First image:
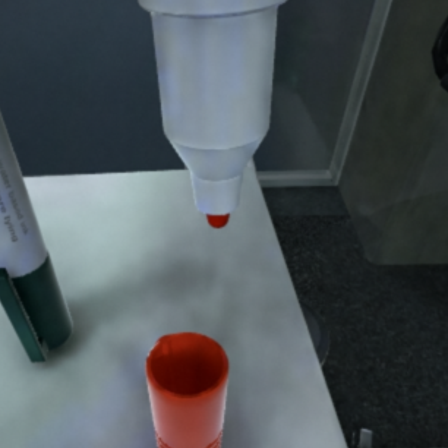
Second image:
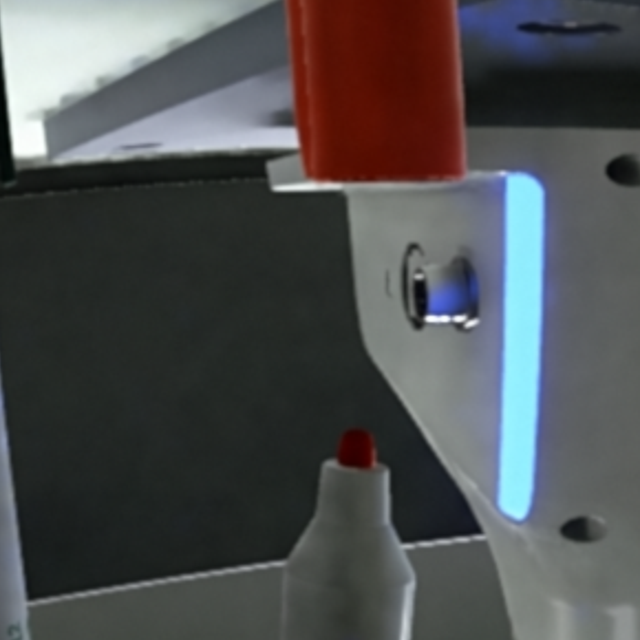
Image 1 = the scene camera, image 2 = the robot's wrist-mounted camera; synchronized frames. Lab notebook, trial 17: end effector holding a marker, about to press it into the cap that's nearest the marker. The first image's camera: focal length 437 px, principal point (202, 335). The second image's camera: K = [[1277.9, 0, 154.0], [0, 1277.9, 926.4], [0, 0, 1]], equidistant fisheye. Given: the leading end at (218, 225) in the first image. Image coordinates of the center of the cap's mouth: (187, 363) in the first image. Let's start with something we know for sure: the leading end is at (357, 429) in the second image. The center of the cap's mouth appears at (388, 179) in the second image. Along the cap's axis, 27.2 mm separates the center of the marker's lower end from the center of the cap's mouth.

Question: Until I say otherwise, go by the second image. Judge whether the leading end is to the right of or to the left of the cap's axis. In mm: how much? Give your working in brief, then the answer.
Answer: Leading end at (357, 429), cap at (388, 179)
Gap along the axis ≈ 27.2 mm
Pushed straight in, it lands at (340, 178)
Its miss has a component of 47.7 px left
Scale that way ≈ 9.49 px/mm
Offset = 47.7 / 9.49 = 5.0 mm
=> Left, 5.0 mm
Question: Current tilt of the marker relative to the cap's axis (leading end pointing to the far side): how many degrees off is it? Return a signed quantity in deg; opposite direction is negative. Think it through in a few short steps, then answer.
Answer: If it were straight, the marker would be seen about 99° from end-on
It's seen about 100° from end-on
Its back end leans 100 - 99 = 1° to the far side, so its leading end points to the near side
=> -1
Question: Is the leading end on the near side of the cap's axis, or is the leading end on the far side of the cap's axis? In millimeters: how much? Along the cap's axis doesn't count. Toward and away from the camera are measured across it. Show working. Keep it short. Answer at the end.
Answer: The second image: leading end at (357, 429), cap at (388, 179)
The first image: leading end at (218, 225), cap at (187, 363)
Let g be the gap along the axis, d the offset away from the second image's camera, and s the offset to the right in the second image
s ≈ -5.0 mm
In the second image it looks 26.9 mm out along the axis: 1.0 g + 0.03 d = 26.9
In the first image it looks 5.6 mm across the axis (right is positive): -0.87 d + 0.49 s = 5.6
Solving: g = 27.2 mm, d = -9.3 mm
=> Near side, 9.3 mm
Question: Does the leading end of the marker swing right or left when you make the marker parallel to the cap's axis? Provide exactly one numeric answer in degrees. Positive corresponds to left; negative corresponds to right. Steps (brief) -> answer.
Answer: Leading end at (357, 429)
20 mm back along its center line: (347, 604)
If it were straight, that would be at (365, 605)
The difference has a component of 18.3 px left
At about 8.94 px/mm, that's 18.3 / 8.94 = 2.0 mm
Its back end leans asin(2.0 / 20) = 6° that way, so its leading end points right
=> +6
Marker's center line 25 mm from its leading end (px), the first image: (214, 50)
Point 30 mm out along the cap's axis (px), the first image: (184, 249)
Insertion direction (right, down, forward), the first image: [-0.01, 0.61, 0.79]
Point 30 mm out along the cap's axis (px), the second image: (403, 439)
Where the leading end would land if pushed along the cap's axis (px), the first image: (212, 328)
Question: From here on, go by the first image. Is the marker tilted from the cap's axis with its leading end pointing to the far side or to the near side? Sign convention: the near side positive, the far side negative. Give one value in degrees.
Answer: +5
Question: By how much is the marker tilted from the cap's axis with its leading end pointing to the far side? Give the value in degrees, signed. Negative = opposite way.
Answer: -5
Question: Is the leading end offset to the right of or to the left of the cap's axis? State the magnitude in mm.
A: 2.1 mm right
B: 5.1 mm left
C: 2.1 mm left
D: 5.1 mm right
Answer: D
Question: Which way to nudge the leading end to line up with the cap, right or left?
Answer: Left
